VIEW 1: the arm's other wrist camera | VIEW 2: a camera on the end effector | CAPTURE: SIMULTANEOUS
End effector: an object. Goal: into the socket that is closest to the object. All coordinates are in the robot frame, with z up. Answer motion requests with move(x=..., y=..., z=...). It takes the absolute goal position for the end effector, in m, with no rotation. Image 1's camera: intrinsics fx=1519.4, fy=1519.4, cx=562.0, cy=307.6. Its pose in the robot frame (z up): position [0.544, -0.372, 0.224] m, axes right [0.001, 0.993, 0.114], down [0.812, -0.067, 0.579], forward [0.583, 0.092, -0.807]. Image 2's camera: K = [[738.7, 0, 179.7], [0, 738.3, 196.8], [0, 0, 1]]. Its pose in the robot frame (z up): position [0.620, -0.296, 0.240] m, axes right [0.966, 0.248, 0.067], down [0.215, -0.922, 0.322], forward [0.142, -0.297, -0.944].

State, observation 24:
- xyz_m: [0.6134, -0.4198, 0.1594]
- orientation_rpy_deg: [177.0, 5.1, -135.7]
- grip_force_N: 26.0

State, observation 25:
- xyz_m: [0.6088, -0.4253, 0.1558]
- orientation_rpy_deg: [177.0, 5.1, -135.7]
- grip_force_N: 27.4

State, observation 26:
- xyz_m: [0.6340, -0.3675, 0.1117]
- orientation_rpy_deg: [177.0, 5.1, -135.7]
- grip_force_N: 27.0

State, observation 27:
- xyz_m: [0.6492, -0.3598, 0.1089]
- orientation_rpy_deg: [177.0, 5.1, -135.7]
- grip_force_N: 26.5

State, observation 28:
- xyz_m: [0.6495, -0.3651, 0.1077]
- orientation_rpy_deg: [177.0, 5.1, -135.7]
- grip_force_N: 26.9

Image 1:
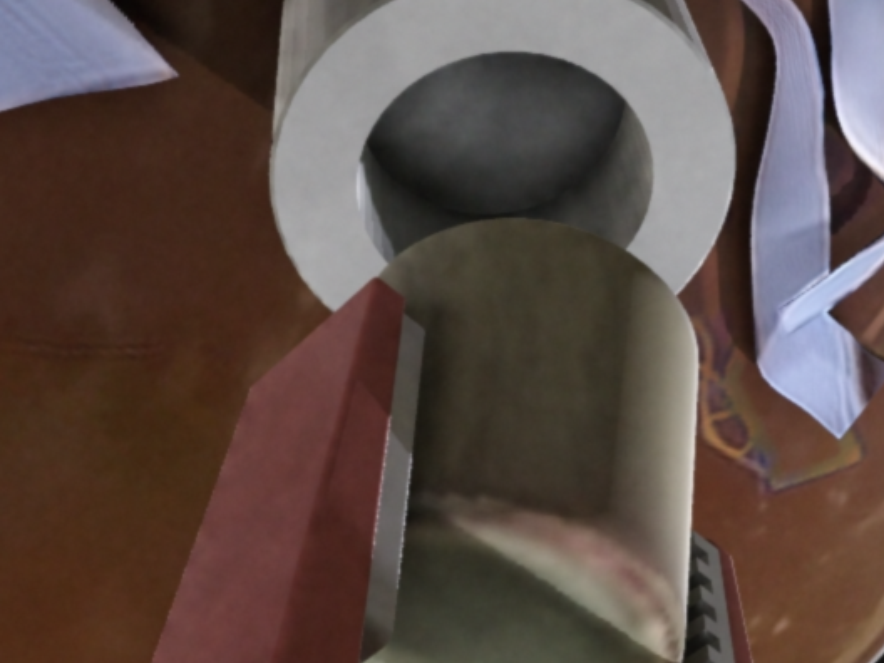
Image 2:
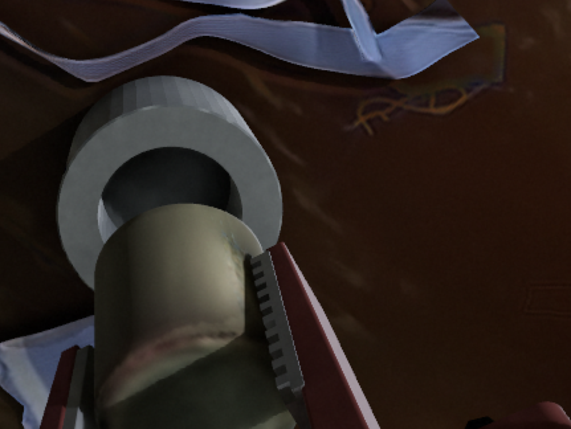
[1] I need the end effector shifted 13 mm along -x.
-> move(x=0.6365, y=-0.3651, z=0.1077)
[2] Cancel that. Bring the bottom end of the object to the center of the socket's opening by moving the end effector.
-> move(x=0.6492, y=-0.3647, z=0.0735)
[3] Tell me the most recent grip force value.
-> 26.9 N
